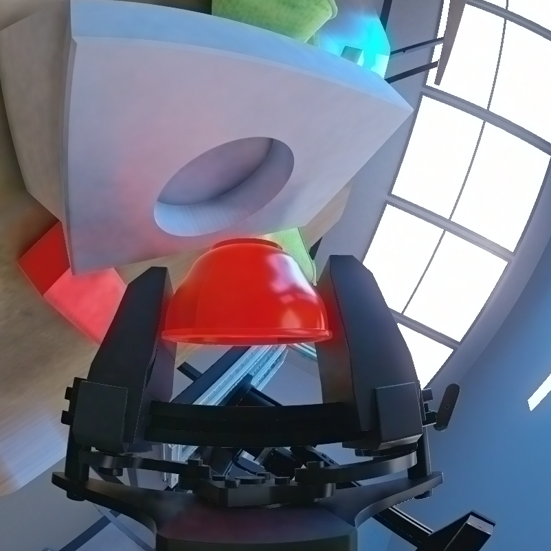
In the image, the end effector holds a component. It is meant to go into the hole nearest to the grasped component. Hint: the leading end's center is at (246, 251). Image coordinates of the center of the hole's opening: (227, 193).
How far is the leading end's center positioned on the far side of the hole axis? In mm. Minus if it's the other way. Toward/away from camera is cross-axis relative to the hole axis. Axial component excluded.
19.4
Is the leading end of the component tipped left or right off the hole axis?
Right
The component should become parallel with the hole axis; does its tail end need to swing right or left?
Right
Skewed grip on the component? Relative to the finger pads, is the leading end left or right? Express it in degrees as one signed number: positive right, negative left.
-0.7
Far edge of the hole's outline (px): (240, 221)
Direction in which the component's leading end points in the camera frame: [0.00, -0.92, 0.38]
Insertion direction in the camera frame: [-0.43, -0.83, 0.35]
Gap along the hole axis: 9.7 mm
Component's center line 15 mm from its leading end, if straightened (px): (269, 295)
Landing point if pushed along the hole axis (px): (232, 225)
